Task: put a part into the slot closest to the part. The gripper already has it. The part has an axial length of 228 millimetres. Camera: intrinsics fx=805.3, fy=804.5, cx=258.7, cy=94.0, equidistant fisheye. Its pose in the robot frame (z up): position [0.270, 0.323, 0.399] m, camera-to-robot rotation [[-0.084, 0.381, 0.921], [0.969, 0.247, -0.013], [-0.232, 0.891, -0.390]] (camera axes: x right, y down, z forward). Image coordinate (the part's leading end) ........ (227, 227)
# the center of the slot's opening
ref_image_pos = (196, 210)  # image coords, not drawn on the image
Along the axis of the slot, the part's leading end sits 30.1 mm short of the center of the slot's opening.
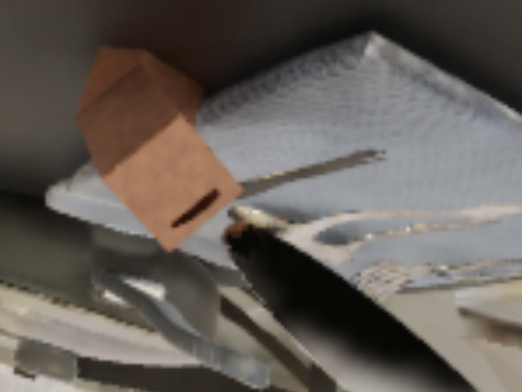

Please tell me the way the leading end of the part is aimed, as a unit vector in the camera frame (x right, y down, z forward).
[-0.43, -0.20, 0.88]
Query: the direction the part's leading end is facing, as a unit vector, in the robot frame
[0.77, -0.48, -0.42]
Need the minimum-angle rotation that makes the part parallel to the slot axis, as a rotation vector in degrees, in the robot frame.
[5, 5, 3]
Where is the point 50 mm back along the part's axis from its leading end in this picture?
(318, 304)
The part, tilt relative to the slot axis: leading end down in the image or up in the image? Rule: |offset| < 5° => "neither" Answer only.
neither
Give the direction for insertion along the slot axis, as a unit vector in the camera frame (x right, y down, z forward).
[-0.34, -0.28, 0.90]
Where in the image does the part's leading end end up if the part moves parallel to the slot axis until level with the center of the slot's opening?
(197, 185)
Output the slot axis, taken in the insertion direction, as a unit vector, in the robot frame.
[0.75, -0.41, -0.52]
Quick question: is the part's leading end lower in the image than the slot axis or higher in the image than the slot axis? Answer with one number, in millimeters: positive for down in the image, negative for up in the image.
-8.3
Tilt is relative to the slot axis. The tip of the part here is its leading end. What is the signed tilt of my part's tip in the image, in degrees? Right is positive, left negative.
-6°
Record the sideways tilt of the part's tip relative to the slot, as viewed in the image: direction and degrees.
Left, 6°
